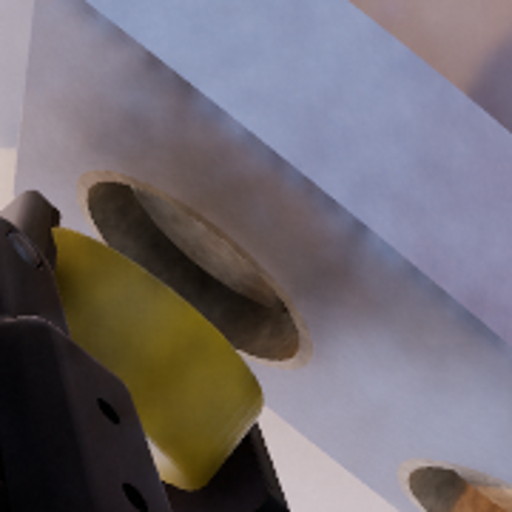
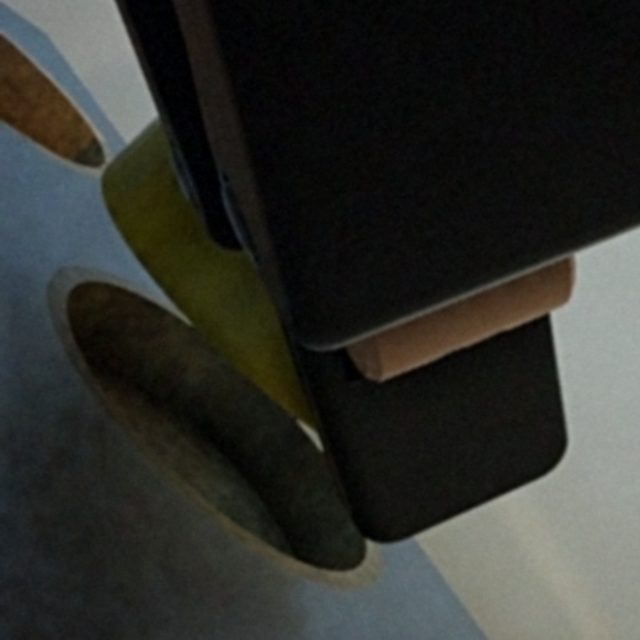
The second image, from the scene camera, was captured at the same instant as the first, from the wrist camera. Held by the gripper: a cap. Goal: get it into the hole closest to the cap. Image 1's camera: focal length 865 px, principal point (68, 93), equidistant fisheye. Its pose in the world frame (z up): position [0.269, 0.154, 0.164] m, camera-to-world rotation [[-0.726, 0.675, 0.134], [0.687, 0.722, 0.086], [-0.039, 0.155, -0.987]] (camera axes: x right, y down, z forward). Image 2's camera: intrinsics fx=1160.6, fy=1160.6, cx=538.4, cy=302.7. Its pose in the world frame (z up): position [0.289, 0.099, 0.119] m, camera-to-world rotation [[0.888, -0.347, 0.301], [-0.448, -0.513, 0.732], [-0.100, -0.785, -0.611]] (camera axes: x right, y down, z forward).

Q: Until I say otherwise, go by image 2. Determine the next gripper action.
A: Move the cap 5 mm toward the bottom of the picture and 8 mm away from the viewer. Then push it straight in.

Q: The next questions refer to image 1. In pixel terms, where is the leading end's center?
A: (152, 320)

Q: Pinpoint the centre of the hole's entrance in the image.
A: (189, 276)

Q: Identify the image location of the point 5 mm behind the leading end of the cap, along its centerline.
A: (130, 345)

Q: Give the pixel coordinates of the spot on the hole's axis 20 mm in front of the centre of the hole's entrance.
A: (109, 370)

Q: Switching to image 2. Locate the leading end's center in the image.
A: (256, 323)

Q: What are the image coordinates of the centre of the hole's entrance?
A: (226, 422)

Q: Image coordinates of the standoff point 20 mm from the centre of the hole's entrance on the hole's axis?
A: (356, 295)

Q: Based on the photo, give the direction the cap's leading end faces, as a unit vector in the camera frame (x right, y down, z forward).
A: [-0.73, 0.69, 0.04]

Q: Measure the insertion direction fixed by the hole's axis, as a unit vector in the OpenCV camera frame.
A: [-0.72, 0.69, 0.04]

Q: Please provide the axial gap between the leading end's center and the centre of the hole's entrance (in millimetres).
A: 12

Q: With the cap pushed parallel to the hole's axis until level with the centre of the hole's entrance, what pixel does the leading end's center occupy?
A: (174, 403)

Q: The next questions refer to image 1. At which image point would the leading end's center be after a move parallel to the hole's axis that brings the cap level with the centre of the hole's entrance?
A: (201, 261)
